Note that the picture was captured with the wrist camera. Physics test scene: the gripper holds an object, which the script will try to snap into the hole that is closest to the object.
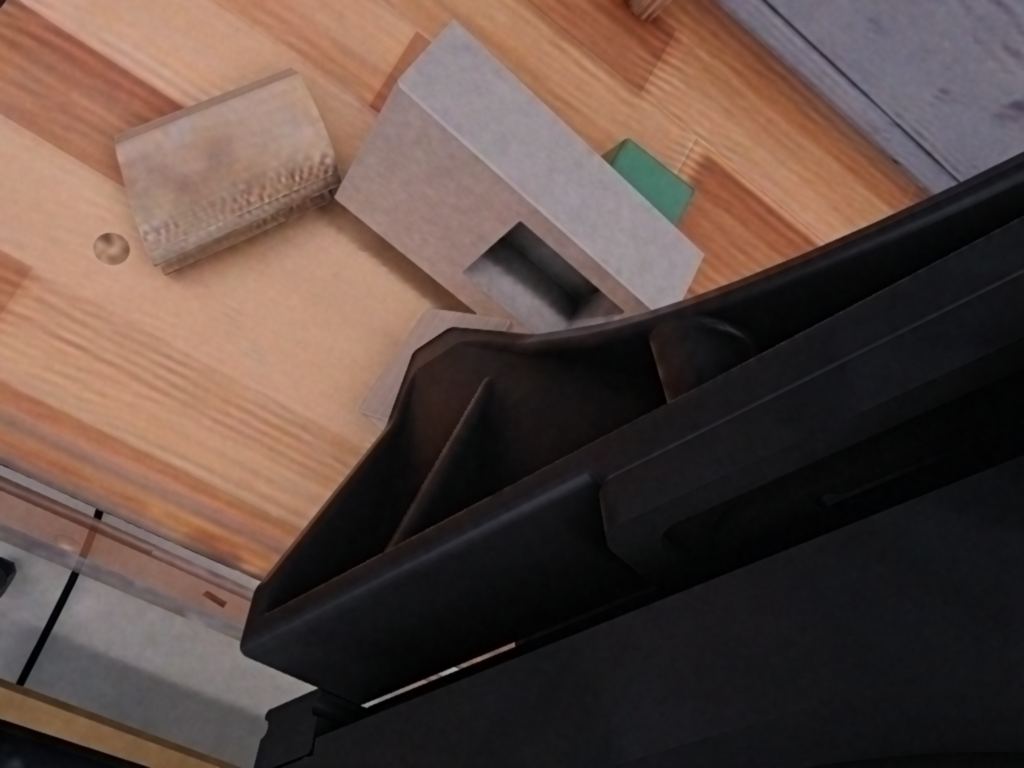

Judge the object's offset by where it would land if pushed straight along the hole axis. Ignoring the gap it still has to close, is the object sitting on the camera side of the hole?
Yes
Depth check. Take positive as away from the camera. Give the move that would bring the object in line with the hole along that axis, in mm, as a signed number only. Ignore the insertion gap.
+2
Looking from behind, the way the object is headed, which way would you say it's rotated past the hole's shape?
Clockwise.
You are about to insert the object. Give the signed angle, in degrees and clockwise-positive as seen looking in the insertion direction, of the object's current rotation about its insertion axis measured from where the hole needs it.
+25°
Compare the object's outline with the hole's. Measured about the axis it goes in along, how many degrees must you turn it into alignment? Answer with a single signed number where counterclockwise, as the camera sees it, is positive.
+25 degrees
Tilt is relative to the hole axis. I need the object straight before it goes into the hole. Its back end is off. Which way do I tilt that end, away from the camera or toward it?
Toward the camera.
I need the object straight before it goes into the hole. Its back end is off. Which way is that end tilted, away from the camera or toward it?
Away from the camera.
